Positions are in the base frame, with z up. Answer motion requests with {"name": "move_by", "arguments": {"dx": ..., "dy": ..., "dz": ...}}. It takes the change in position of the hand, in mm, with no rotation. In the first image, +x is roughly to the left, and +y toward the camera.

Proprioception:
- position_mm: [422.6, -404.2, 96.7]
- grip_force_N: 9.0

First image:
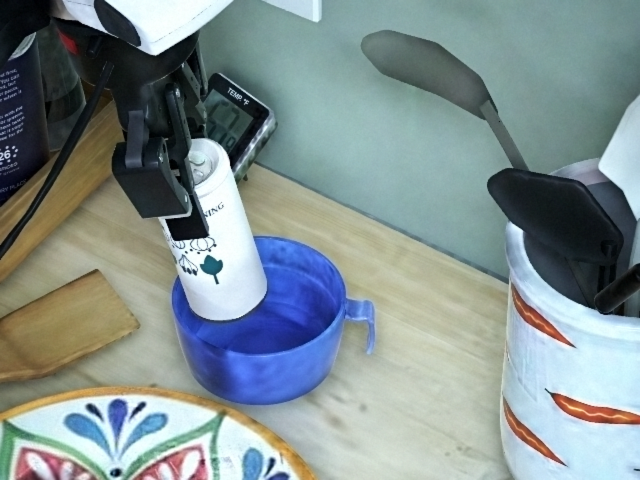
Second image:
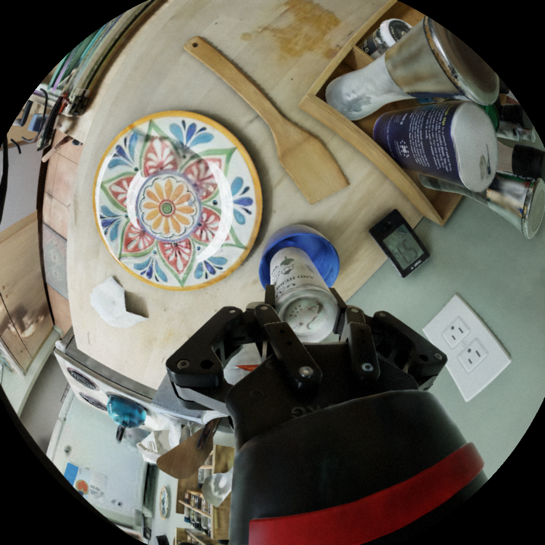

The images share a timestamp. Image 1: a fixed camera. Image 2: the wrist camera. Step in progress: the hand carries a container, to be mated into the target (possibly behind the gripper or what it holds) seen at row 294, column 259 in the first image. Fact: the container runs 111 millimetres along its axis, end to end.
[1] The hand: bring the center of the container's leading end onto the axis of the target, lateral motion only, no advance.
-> {"name": "move_by", "arguments": {"dx": -16.4, "dy": -17.2, "dz": 0.0}}

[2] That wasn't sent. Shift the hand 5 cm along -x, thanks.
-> {"name": "move_by", "arguments": {"dx": -50.0, "dy": 0.0, "dz": 0.0}}
